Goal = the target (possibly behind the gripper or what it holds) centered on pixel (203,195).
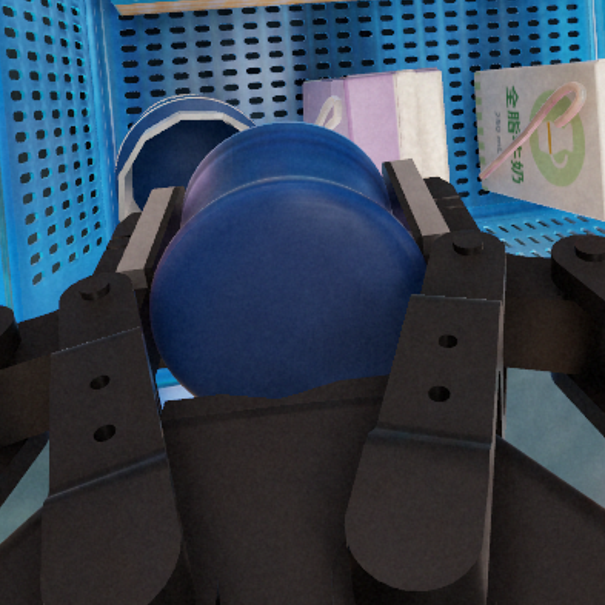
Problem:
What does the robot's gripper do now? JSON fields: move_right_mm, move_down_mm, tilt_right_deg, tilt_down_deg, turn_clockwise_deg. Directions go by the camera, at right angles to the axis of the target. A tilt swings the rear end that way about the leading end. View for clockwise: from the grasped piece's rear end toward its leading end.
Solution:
{"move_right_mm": -18.0, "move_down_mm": -3.7, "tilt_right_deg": 8, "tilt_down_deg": -17, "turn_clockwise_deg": 0}
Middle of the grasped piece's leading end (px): (287, 219)
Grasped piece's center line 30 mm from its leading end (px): (291, 295)

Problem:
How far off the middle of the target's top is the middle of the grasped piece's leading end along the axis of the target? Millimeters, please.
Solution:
Hard to tell from nearly end-on: probably 9 to 26 mm. A side view would help.
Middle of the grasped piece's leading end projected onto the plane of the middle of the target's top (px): (276, 208)
